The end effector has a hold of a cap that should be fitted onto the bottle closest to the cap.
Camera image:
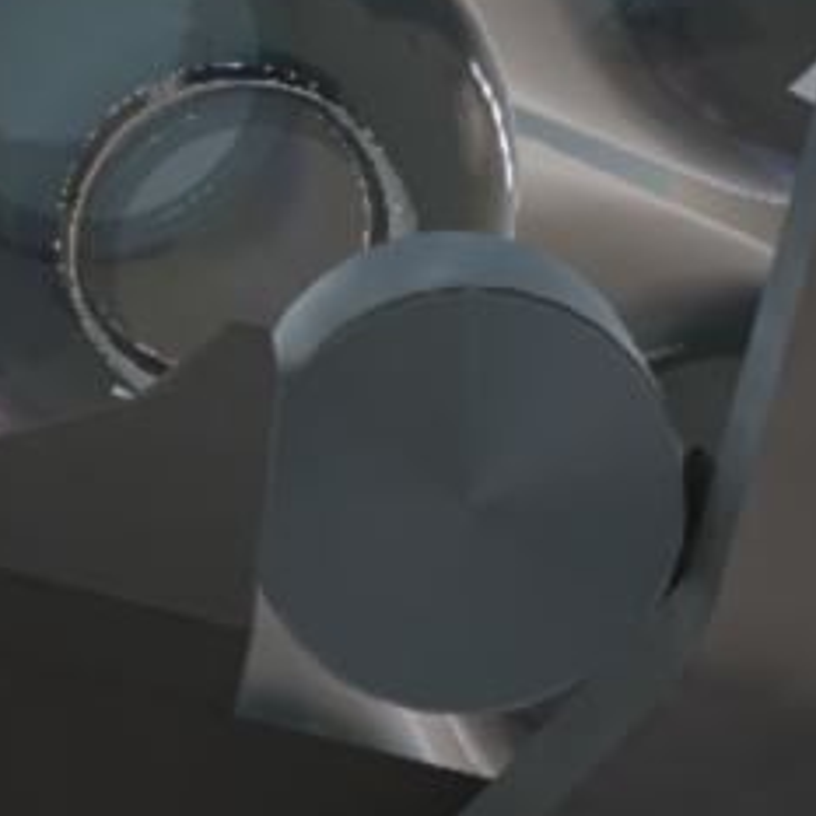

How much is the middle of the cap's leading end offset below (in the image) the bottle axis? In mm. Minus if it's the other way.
10.1
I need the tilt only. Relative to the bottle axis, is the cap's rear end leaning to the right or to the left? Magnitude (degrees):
6° left
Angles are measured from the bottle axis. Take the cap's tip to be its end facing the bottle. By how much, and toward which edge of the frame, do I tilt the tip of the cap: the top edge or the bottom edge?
5° toward the bottom edge
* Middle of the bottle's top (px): (253, 265)
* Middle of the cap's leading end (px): (448, 430)
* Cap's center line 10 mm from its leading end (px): (460, 473)
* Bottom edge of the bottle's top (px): (254, 435)
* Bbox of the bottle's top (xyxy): [81, 95, 421, 432]
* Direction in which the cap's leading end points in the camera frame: [-0.10, -0.13, 0.99]
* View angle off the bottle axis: 10°
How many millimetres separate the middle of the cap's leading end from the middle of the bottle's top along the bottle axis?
Unclear from nearly end-on: roughly 0 to 16 mm. A side view would help.
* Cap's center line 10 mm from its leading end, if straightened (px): (476, 460)
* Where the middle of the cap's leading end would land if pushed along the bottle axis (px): (421, 399)
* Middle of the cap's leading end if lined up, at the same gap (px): (272, 288)
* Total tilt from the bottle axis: 8°
